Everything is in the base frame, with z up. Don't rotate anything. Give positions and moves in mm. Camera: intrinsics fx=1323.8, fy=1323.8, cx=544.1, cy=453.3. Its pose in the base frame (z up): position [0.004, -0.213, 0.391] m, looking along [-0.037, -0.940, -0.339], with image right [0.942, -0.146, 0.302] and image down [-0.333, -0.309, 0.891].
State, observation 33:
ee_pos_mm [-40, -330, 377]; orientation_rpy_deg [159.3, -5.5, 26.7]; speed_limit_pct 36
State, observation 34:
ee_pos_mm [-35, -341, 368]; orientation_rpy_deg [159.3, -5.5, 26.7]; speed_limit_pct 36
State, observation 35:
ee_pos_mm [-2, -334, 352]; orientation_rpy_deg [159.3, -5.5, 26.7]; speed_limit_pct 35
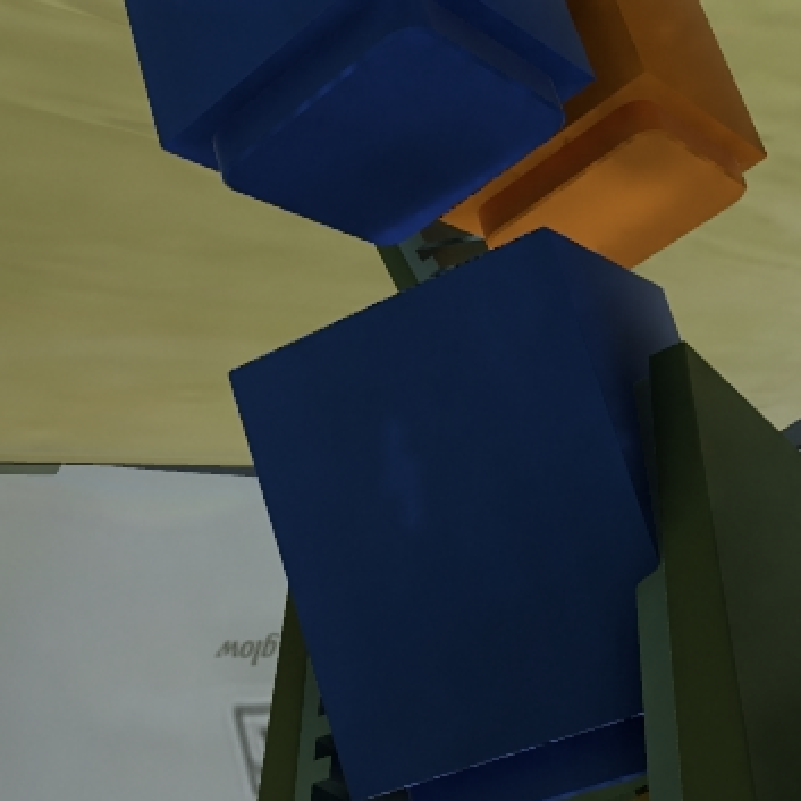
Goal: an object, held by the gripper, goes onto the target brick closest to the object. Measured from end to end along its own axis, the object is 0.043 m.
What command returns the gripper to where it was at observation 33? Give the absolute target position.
[-40, -330, 377]
